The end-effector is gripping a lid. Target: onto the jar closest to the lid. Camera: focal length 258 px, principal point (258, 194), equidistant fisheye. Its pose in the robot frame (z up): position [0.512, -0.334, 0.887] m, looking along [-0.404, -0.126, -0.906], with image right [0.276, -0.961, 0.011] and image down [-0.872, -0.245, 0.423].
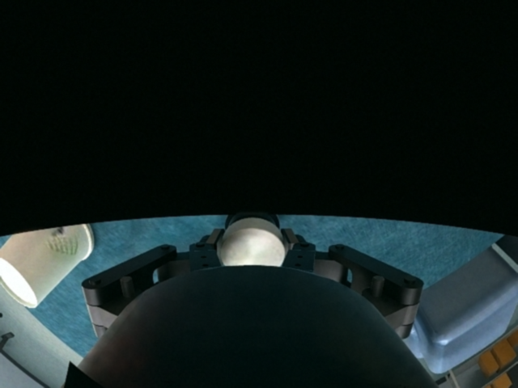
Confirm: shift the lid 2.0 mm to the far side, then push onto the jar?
Yes. It's already straight, so go ahead.
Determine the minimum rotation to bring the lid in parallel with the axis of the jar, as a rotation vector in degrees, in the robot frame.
[-1, 1, 0]
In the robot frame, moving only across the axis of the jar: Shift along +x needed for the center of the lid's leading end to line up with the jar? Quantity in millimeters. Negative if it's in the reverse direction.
-2.1
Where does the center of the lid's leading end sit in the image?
(252, 243)
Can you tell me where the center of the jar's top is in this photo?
(252, 238)
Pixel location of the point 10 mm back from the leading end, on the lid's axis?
(252, 253)
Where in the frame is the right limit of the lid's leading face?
(283, 243)
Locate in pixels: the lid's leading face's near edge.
(253, 217)
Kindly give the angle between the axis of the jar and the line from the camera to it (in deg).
35
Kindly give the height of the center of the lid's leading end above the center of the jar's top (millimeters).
8.8
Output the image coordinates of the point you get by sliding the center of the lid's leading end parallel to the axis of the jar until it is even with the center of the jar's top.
(252, 235)
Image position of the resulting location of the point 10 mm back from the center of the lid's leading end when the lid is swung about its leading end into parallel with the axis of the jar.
(252, 252)
